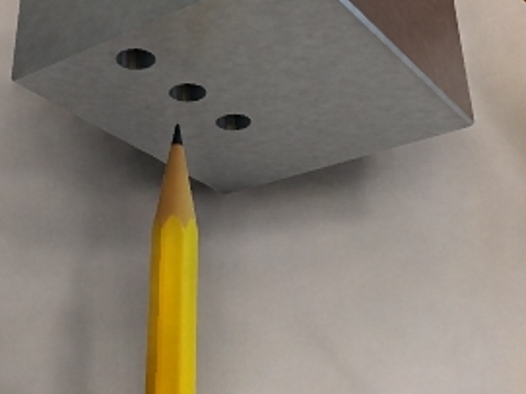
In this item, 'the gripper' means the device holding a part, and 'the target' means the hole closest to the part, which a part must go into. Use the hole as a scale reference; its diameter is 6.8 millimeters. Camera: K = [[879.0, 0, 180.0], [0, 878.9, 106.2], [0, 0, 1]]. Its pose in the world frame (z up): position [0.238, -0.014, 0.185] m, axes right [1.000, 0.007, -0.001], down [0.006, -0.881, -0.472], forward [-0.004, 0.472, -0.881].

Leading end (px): (177, 123)
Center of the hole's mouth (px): (187, 92)
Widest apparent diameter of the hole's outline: 38 px
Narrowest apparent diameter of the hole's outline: 18 px
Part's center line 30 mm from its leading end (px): (172, 293)
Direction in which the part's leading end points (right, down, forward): [0.03, -0.91, 0.41]
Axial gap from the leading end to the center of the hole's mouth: 6.3 mm
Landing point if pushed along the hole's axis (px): (177, 92)
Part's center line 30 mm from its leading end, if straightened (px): (175, 290)
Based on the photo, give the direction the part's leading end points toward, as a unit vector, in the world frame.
[0.02, 1.00, 0.07]
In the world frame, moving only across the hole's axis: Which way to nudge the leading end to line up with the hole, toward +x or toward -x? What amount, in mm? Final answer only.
+x, 1.8 mm
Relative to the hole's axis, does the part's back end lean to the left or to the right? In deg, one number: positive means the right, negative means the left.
-1
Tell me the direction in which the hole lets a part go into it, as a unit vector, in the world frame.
[0.00, 1.00, 0.00]
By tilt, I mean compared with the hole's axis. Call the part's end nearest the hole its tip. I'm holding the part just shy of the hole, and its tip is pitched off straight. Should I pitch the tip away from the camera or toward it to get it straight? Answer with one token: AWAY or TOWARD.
AWAY
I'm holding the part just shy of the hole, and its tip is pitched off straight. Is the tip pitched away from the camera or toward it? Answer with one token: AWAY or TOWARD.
TOWARD
